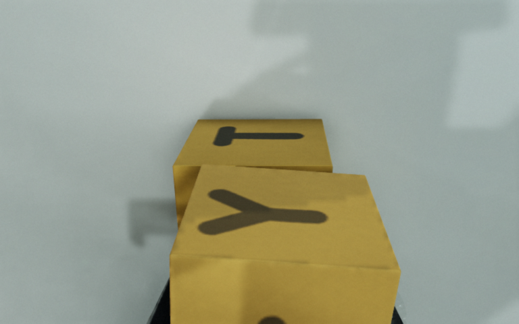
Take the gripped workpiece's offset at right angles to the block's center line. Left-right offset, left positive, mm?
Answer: -7.7 mm

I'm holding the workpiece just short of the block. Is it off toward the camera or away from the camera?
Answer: It's off toward the camera.

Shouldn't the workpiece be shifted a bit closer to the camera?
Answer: No

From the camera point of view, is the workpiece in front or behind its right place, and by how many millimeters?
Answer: In front, 0.7 mm

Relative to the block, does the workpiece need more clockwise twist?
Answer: No.

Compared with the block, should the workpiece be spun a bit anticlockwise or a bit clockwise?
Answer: anticlockwise

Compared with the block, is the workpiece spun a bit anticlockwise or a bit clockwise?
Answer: clockwise

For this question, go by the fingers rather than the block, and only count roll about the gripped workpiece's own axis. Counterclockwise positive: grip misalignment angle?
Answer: -5.4°

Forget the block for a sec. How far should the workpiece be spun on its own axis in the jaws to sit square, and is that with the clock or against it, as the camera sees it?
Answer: 5.4 degrees against the clock
